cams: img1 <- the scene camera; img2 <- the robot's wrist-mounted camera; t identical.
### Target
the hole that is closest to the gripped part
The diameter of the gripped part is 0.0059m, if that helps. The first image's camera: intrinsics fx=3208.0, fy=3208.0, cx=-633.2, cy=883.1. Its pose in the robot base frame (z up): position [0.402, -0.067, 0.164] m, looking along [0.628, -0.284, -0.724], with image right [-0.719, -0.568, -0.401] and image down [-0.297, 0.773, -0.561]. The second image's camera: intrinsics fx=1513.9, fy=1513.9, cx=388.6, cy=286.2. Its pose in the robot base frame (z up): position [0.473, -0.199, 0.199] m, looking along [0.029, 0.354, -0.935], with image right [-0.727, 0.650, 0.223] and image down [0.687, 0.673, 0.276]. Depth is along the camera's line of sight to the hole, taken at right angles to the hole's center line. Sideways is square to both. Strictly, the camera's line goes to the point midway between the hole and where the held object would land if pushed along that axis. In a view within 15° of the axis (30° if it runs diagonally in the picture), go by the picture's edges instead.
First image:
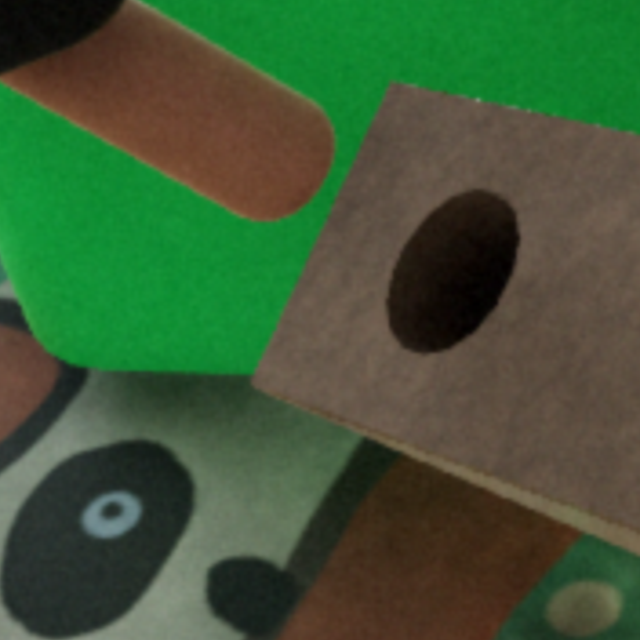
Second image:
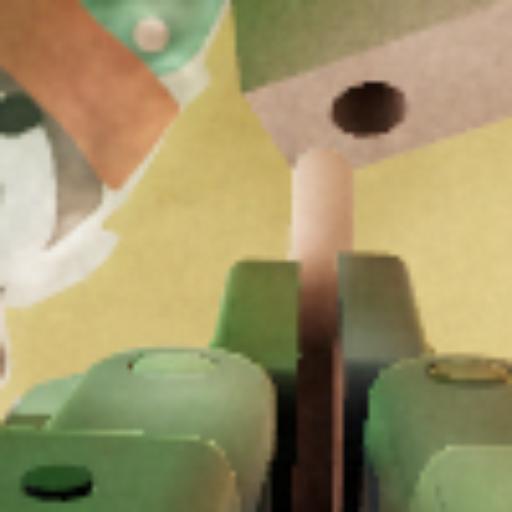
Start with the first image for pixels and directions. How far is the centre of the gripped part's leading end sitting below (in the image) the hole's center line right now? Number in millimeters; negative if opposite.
-1.1
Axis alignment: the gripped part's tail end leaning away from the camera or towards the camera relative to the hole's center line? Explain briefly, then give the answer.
If it were straight, the gripped part would be seen about 54° from end-on
It's seen about 61° from end-on
Its tail end leans 61 - 54 = 7° away from the camera, so its leading end points towards the camera
Answer: away
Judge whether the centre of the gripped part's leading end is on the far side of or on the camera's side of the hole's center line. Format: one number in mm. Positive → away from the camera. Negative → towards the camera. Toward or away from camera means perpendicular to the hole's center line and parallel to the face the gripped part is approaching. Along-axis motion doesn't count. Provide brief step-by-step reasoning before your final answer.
The first image: leading end at (308, 177), hole at (451, 271)
The second image: leading end at (324, 160), hole at (369, 109)
Let g be the gap along the axis, d the offset away from the first image's camera, and s the offset downward in the first image
s ≈ -1.1 mm
In the first image it looks 7.8 mm out along the axis: 0.78 g + 0.62 d = 7.8
In the second image it looks -5.1 mm across the axis (right is positive): -0.99 d + 0.14 s = -5.1
Solving: g = 6.0 mm, d = 5.0 mm
Answer: 5.0
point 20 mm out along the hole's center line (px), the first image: (117, 114)
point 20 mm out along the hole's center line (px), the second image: (395, 268)
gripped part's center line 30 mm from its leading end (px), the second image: (316, 418)
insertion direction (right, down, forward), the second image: [-0.13, -0.80, 0.59]
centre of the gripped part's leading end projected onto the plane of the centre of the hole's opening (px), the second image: (318, 115)
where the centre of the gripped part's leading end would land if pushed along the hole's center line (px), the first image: (402, 221)
